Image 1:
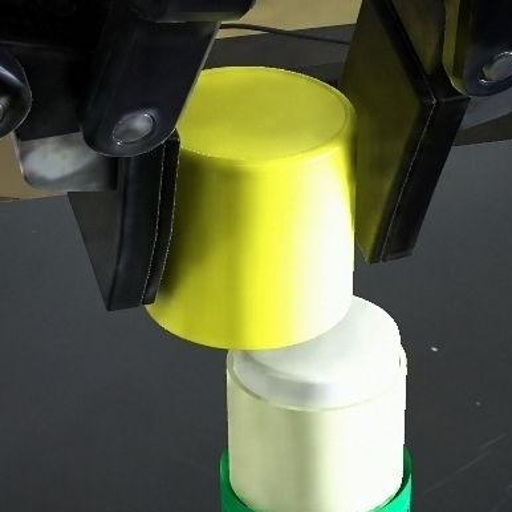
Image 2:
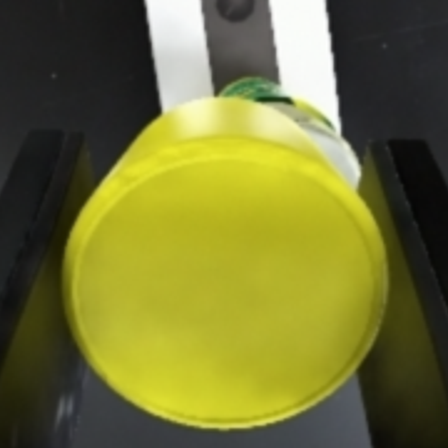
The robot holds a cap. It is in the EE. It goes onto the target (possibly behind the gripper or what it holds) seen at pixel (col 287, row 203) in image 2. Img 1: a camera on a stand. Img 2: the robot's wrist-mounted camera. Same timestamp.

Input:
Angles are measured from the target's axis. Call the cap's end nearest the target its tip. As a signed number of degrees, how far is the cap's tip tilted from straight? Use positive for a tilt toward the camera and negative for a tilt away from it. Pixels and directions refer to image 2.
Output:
+2°

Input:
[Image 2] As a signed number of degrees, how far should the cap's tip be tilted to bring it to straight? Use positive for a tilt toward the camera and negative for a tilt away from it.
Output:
-2°

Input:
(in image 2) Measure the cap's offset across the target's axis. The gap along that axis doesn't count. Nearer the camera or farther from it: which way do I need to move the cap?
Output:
Farther from it.

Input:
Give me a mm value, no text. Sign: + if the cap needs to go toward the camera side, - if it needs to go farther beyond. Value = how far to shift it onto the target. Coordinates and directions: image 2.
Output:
-4.1

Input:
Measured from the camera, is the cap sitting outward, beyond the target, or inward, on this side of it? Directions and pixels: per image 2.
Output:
Inward

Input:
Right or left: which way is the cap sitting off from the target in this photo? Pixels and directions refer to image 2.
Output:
left
